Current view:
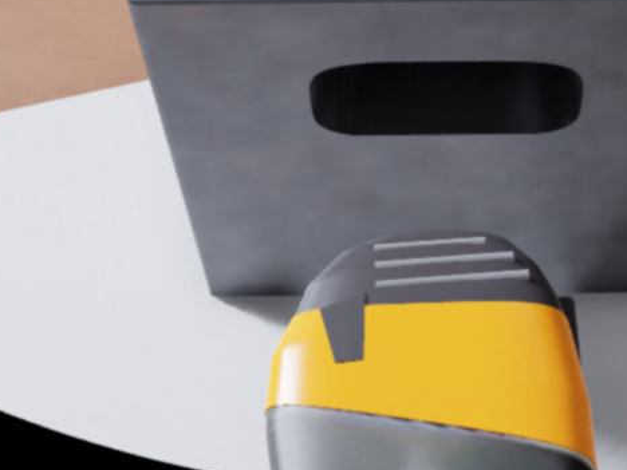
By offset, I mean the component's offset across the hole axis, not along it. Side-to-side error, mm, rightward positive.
-3.1 mm

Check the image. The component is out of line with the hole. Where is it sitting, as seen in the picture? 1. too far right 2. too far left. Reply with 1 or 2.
2

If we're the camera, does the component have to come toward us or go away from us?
away from us

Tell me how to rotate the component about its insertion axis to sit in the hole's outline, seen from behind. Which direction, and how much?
Clockwise, 8 degrees

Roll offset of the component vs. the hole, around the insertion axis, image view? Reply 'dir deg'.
ccw 8
